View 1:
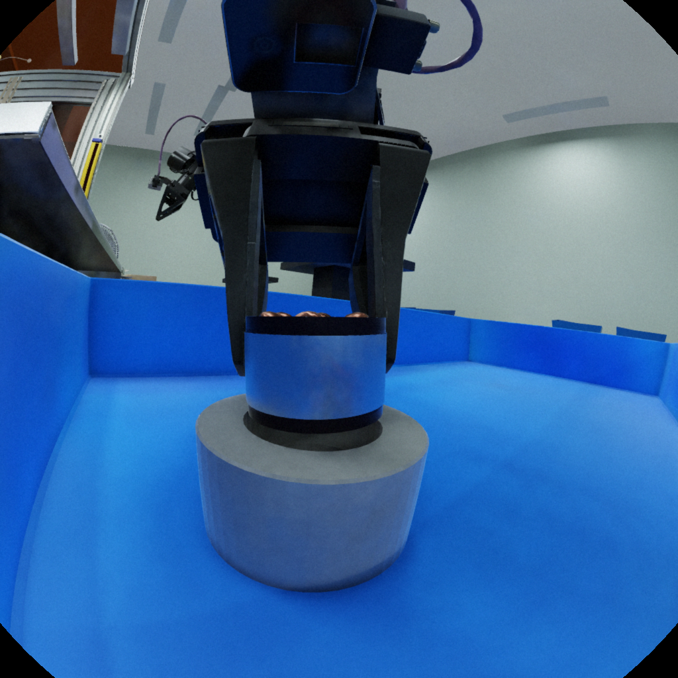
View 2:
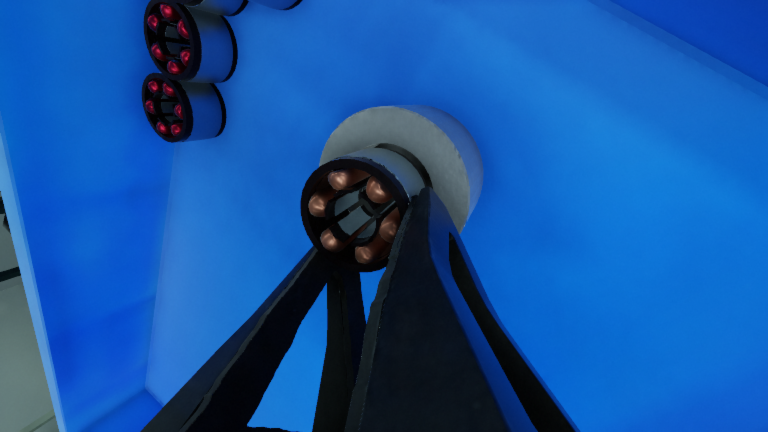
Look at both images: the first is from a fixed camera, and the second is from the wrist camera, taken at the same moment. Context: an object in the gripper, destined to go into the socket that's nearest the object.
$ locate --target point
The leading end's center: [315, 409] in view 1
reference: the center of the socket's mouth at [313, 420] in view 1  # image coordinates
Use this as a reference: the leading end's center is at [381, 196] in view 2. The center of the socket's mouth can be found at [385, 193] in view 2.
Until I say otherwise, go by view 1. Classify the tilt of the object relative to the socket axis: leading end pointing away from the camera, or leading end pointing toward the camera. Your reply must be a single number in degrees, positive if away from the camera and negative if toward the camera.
-1
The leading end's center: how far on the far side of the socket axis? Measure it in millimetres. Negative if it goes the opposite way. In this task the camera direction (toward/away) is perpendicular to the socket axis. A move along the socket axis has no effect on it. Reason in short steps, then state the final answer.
View 1: leading end at [315, 409], socket at [313, 420]
View 2: leading end at [381, 196], socket at [385, 193]
Let g be the gap along the axis, d the offset away from view 1's camera, and s the offset to the right in view 1
s ≈ 0.4 mm
In view 1 it looks 3.1 mm out along the axis: 0.94 g + 0.35 d = 3.1
In view 2 it looks 0.1 mm across the axis (down is positive): 0.98 d - 0.2 s = 0.1
Solving: g = 3.2 mm, d = 0.2 mm
=> 0.2
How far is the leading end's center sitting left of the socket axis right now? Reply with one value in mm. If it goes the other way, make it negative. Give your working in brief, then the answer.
Leading end at [315, 409], socket at [313, 420]
Gap along the axis ≈ 3.2 mm
Pushed straight in, it lands at [314, 420]
Its miss has a component of 1.4 px right
Scale that way ≈ 3.79 px/mm
Offset = 1.4 / 3.79 = 0.4 mm
=> -0.4
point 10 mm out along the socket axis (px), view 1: [315, 384]
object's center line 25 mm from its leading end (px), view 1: [315, 312]
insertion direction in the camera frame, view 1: [-0.09, 0.99, 0.08]
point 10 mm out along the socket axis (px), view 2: [373, 201]
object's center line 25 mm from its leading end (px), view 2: [349, 220]
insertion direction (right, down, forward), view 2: [0.42, -0.33, 0.85]
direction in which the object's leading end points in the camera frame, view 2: [0.35, -0.32, 0.88]
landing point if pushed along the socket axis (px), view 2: [384, 194]
